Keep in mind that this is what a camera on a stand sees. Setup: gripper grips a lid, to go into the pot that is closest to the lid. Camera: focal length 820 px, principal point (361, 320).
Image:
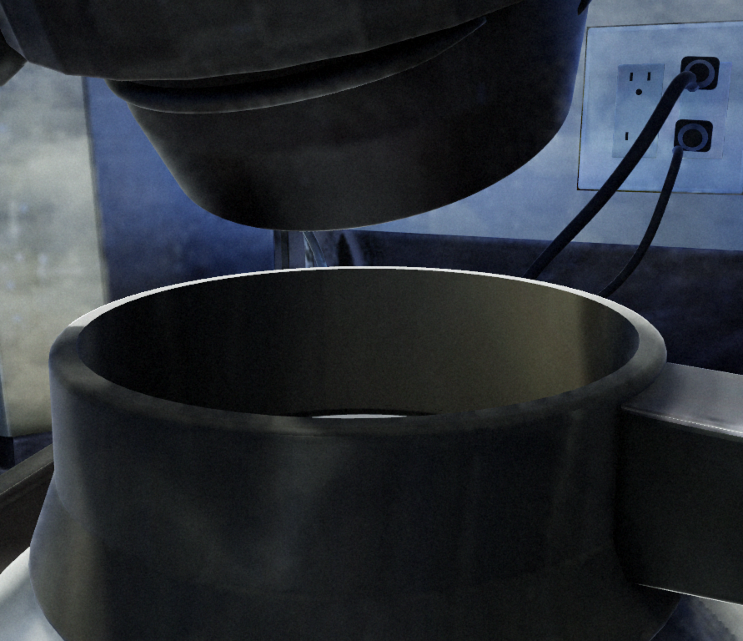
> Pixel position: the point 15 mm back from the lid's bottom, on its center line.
(348, 27)
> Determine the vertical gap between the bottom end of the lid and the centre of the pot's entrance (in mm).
34 mm
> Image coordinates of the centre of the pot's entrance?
(357, 319)
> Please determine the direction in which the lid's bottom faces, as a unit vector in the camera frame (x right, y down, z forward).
[0.20, 0.75, 0.63]
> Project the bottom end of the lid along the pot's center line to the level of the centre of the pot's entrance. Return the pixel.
(369, 319)
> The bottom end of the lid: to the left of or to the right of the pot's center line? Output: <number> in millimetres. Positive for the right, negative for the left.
2
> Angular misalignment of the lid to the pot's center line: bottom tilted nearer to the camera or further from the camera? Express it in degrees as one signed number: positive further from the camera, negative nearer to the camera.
26
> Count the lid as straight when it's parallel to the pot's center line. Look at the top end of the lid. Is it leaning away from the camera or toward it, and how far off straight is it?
Toward the camera, 26 degrees
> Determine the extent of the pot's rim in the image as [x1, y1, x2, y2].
[76, 268, 637, 418]
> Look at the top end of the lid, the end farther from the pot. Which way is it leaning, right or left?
Left
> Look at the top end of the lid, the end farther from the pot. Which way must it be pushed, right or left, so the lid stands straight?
Right
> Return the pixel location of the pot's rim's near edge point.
(355, 419)
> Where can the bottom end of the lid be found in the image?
(367, 117)
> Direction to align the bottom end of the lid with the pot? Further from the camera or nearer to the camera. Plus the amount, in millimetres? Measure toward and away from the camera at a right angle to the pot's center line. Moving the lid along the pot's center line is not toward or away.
0 mm
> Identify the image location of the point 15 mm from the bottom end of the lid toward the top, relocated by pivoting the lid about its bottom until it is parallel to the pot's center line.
(367, 19)
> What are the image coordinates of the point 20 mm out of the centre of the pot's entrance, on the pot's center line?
(356, 203)
